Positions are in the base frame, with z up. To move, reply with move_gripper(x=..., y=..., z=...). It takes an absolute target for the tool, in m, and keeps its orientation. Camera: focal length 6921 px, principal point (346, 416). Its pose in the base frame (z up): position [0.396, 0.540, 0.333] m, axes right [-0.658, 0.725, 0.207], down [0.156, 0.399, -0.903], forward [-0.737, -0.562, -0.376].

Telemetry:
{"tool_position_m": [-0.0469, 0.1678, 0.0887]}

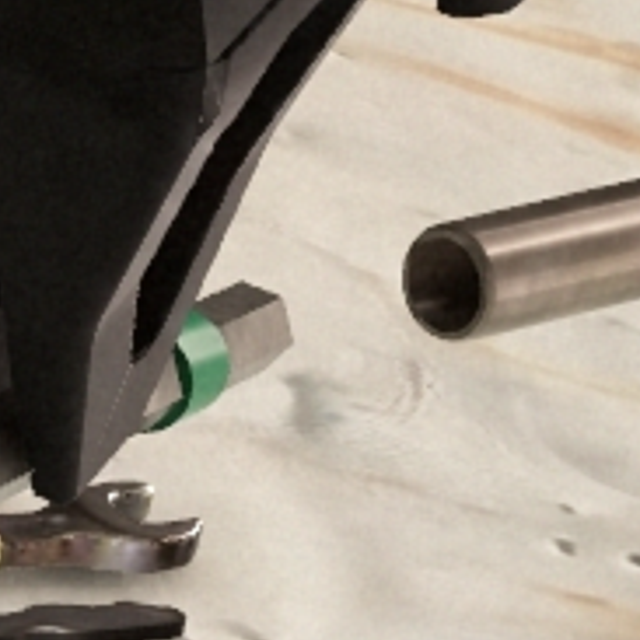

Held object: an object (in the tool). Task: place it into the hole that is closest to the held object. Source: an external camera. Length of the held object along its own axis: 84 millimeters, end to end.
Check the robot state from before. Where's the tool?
[-0.0469, 0.1678, 0.0887]
